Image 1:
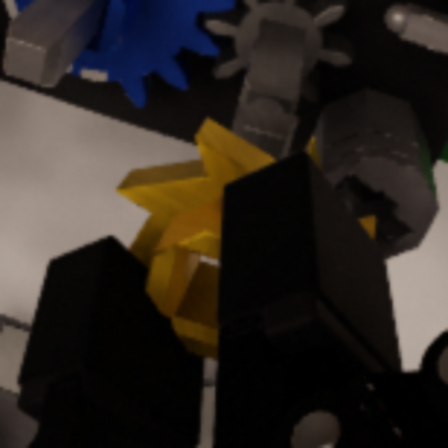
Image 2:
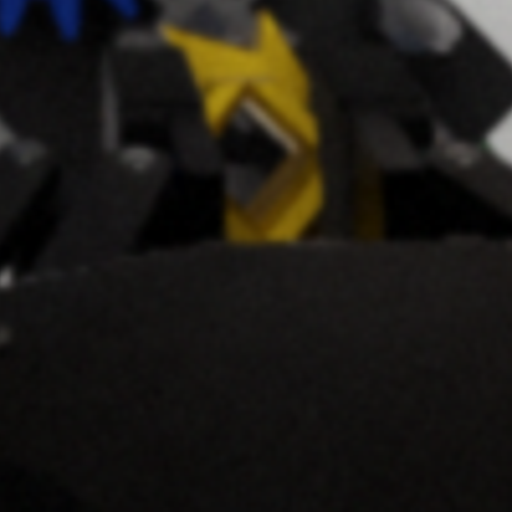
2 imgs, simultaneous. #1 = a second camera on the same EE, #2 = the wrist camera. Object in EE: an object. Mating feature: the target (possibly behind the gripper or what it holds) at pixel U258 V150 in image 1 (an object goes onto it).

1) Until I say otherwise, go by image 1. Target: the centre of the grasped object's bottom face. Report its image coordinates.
(245, 237)

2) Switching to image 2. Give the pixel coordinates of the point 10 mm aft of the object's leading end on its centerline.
(248, 158)

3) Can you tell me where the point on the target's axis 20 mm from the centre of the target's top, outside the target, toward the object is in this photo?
(276, 125)

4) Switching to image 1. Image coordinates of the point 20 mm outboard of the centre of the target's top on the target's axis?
(238, 249)

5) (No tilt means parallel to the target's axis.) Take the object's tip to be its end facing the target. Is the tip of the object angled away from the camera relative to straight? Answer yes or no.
yes

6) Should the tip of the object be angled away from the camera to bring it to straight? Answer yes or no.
no

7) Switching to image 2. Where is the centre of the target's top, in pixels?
(247, 89)

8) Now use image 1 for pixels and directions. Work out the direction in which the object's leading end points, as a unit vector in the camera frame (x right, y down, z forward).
[0.23, -0.25, 0.94]

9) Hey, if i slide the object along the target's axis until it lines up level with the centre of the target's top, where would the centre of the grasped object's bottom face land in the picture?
(254, 188)

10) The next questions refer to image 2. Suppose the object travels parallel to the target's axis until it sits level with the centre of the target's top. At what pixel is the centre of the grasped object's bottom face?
(221, 131)

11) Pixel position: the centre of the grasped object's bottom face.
(235, 152)

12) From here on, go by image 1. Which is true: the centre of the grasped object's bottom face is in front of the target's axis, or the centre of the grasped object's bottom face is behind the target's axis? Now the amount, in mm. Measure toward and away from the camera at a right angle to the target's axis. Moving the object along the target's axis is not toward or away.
behind, 5.8 mm

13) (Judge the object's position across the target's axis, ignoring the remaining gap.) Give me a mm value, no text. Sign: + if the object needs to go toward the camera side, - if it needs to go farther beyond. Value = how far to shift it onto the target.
5.8

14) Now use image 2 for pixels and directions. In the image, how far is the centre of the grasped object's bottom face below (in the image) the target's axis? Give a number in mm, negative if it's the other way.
+4.8

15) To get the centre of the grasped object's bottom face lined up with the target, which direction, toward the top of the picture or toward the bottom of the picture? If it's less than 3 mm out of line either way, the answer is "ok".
up

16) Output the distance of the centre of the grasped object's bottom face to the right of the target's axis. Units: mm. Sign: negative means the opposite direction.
-3.3
